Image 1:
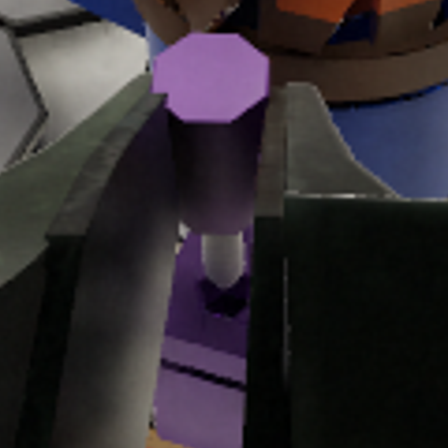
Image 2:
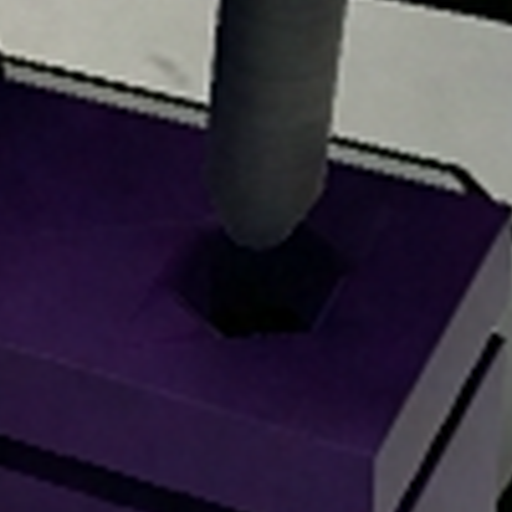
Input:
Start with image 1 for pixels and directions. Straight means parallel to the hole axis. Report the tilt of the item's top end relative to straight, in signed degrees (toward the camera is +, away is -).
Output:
+5°
